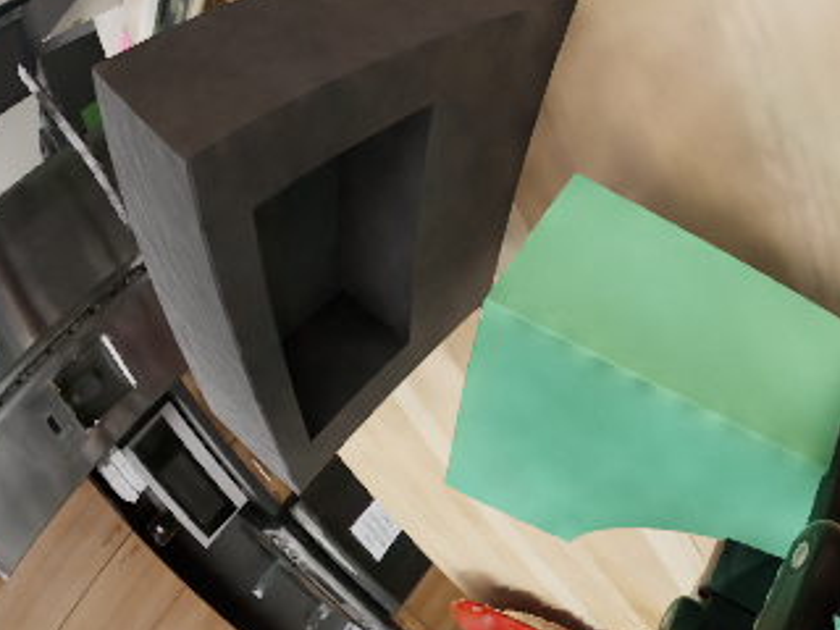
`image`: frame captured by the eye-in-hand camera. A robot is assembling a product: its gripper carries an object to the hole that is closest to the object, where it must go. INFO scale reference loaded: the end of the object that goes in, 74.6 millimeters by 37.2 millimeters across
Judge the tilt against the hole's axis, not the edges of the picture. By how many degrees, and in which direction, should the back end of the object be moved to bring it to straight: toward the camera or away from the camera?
8°, toward the camera
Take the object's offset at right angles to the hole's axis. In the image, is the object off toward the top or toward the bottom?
Top
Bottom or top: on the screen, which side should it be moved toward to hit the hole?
bottom
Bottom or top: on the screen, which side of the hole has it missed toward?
top
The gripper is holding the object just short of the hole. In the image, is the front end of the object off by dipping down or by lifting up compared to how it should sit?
down
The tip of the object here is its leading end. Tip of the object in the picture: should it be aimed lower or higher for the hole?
higher
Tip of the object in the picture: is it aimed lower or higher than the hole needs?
lower
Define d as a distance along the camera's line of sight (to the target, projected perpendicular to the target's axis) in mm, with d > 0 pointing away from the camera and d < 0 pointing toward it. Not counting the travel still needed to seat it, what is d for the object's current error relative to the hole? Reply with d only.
5
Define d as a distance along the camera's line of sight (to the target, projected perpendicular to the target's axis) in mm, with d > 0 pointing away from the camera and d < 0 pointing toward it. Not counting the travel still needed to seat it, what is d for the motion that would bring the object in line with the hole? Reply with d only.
-5
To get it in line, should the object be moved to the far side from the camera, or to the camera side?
To the camera side, 5 mm.
